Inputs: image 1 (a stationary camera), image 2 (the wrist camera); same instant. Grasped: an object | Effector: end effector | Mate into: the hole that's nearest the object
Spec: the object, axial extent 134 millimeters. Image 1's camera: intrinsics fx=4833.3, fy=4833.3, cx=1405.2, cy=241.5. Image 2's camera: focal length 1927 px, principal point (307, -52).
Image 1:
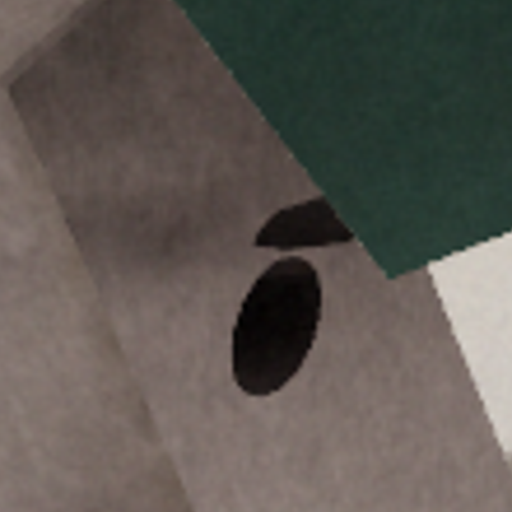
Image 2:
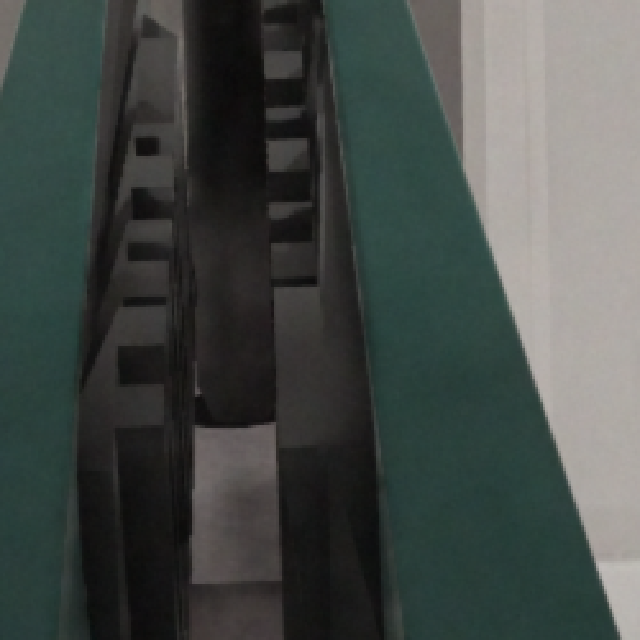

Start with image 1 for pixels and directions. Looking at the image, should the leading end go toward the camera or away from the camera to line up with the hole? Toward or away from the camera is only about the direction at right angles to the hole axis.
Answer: away

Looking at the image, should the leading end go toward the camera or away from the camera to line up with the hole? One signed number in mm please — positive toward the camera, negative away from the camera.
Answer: -2.9

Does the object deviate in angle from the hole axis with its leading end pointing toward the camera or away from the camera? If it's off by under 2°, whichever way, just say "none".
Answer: none
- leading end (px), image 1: (269, 227)
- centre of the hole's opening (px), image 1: (276, 325)
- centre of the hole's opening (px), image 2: (244, 406)
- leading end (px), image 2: (242, 419)
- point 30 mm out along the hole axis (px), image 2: (225, 6)
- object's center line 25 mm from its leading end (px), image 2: (226, 74)
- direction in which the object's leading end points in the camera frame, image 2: [0.03, 0.96, 0.27]
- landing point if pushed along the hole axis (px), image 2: (243, 450)
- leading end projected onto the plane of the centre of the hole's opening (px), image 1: (235, 231)

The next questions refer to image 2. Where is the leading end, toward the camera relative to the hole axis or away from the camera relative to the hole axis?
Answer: toward

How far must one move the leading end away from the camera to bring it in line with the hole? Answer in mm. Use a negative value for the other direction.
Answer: +6.3
